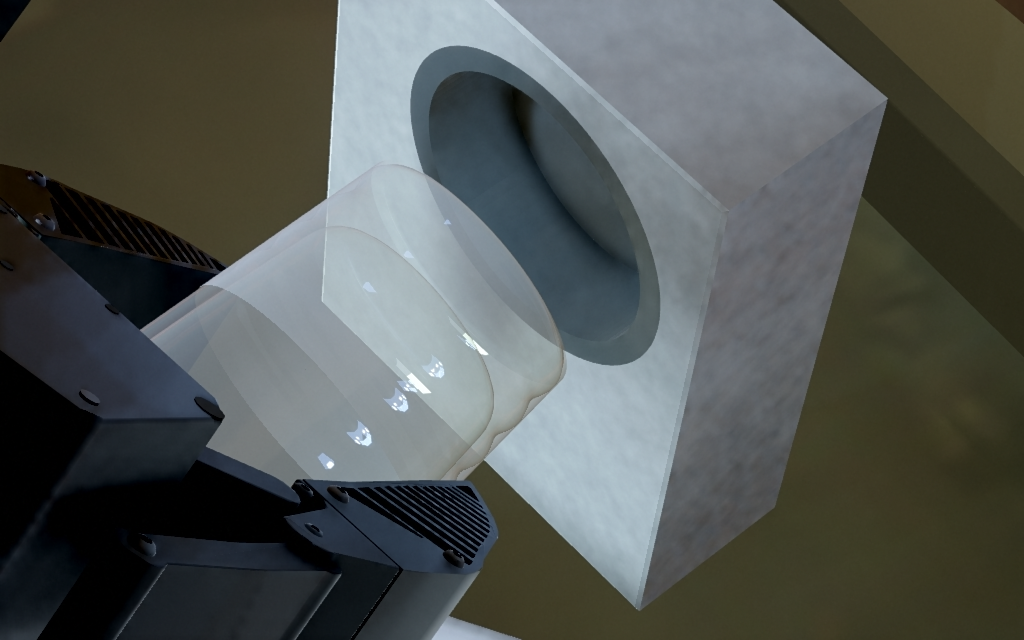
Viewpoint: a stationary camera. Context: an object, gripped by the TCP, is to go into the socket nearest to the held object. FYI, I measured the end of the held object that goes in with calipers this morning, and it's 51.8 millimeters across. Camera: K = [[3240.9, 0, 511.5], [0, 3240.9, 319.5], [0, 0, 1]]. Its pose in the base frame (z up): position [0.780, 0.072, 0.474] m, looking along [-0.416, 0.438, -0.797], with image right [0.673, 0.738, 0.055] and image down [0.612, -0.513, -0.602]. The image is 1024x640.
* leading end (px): (472, 269)

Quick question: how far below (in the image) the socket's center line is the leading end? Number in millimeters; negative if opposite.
3.0

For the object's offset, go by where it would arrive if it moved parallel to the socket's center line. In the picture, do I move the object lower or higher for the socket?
Move it higher in the picture.
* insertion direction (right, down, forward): [0.74, -0.51, 0.44]
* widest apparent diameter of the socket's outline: 310 px
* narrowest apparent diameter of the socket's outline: 143 px
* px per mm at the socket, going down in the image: 5.8

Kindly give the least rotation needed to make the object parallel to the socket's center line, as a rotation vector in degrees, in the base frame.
[-10, 0, -1]
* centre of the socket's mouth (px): (531, 208)

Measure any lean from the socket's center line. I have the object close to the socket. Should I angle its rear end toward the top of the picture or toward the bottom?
Top

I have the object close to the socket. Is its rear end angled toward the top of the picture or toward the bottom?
Bottom

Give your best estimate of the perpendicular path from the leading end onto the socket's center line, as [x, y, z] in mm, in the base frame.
[-1.1, 0.0, 4.3]

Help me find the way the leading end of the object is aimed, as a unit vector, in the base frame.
[-0.02, 0.99, 0.17]

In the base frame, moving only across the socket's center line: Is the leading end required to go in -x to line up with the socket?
yes
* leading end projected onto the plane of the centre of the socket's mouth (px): (534, 227)

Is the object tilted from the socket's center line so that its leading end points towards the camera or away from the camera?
towards

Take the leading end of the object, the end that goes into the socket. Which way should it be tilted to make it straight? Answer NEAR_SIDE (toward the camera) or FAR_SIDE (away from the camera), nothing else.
FAR_SIDE
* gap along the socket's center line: 14.7 mm

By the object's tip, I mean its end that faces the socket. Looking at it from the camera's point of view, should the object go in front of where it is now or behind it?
front
